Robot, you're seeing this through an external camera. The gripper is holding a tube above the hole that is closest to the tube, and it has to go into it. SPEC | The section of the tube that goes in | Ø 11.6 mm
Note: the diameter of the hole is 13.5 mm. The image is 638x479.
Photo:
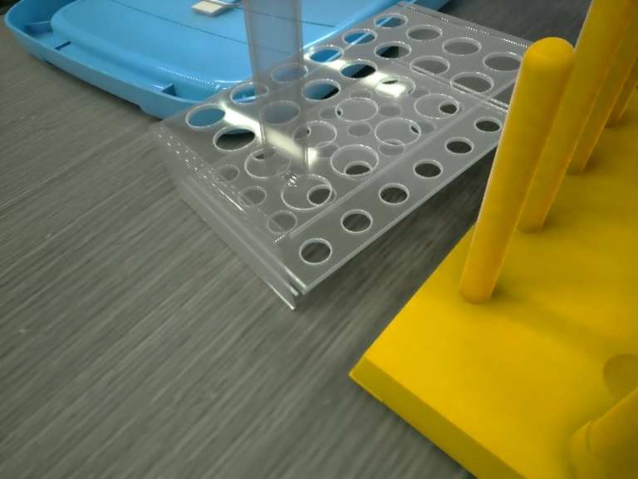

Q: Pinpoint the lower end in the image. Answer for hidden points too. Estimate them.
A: [289, 188]
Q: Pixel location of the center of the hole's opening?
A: [306, 190]
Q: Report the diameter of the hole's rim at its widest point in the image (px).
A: 48 px
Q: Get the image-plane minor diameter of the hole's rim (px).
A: 33 px
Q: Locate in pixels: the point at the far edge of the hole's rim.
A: [303, 175]
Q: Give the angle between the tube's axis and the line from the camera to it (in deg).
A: 50°
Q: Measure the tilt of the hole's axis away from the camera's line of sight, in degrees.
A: 47°
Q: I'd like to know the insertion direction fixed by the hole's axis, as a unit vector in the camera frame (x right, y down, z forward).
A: [0.09, 0.64, 0.76]
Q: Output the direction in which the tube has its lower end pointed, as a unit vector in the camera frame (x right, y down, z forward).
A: [0.02, 0.69, 0.73]
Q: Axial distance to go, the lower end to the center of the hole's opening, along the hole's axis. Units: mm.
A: 1 mm
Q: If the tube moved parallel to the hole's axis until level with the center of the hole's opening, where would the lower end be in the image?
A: [289, 190]
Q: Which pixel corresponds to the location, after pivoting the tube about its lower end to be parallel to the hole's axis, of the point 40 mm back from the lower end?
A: [262, 49]
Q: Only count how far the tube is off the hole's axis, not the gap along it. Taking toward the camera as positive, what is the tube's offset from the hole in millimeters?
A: -1 mm
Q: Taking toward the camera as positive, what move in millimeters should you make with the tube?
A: 1 mm
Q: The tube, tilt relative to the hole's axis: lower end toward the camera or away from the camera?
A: toward
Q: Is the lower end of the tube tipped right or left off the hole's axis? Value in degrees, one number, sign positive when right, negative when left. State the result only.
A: -4
